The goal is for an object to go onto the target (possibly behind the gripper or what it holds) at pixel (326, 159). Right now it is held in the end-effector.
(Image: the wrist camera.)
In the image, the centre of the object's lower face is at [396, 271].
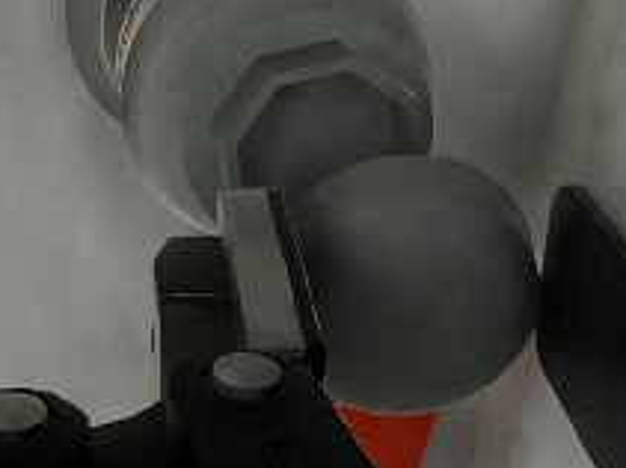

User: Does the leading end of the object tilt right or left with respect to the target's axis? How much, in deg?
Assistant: Right, 6 degrees
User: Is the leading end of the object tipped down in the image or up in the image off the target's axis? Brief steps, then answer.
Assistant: Leading end at [396, 271]
10 mm back along its center line: [413, 325]
If it were straight, that would be at [425, 310]
The difference has a component of 15.6 px down in the image
At about 8.64 px/mm, that's 15.6 / 8.64 = 1.8 mm
Its back end leans asin(1.8 / 10) = 10° that way, so its leading end points up in the image
Final answer: Up
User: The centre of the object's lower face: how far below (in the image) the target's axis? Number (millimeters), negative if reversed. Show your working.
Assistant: Leading end at [396, 271], target at [326, 159]
Gap along the axis ≈ 7.3 mm
Pushed straight on, it lands at [378, 245]
Its miss has a component of 88.6 px down in the image
Scale that way ≈ 8.23 px/mm
Offset = 88.6 / 8.23 = 10.8 mm
Final answer: +10.8
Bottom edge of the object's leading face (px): [383, 377]
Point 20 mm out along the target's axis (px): [376, 228]
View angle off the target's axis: 25 degrees
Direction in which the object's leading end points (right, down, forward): [-0.02, -0.54, 0.84]
